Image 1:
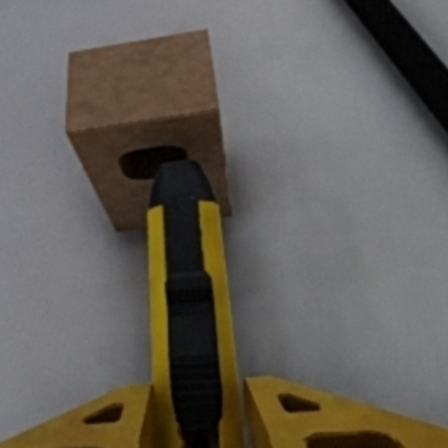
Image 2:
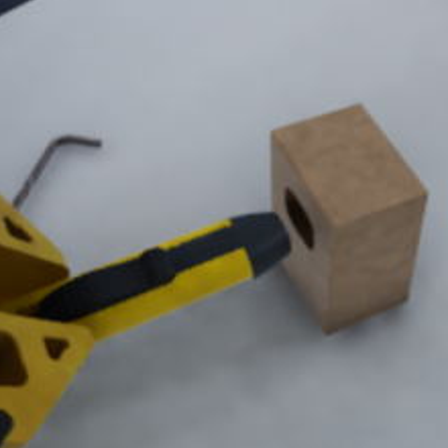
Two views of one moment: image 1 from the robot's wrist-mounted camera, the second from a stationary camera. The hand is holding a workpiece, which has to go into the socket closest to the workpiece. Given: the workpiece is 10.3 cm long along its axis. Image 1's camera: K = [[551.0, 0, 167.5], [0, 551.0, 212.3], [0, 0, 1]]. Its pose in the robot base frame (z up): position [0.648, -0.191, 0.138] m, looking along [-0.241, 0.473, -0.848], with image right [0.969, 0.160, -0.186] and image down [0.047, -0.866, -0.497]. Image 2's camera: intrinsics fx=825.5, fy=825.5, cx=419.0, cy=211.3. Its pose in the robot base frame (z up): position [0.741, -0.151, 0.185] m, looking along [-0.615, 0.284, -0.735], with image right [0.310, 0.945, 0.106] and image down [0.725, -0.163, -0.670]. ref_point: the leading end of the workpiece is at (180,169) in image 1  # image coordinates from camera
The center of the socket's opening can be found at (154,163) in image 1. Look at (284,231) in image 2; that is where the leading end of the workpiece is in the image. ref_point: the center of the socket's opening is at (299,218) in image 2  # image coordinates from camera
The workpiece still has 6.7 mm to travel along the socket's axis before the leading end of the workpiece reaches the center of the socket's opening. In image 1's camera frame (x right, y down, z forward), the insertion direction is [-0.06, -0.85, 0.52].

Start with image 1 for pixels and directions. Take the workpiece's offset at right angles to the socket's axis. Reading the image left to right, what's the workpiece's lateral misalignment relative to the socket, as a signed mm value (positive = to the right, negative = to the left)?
+6 mm

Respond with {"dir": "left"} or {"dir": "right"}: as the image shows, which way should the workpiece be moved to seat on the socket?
{"dir": "left"}

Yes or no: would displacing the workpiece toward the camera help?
No

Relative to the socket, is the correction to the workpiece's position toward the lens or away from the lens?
Away from the lens

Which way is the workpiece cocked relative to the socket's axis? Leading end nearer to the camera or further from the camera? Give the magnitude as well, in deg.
nearer, 5.3°

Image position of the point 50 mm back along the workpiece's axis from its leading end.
(198,424)

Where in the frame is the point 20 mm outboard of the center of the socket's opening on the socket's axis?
(158,241)

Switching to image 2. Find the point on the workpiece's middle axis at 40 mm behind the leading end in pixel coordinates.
(104,303)

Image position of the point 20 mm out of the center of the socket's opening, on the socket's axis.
(217,247)

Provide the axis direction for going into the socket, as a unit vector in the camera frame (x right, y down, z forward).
[0.85, -0.32, 0.42]

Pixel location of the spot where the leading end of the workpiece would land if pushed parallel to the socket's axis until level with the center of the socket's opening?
(311,221)

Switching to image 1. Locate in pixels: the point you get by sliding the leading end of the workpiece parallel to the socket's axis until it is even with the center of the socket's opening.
(178,143)

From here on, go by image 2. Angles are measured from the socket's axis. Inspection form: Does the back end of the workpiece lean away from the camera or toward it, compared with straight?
The back end leans 5.0° away from the camera.
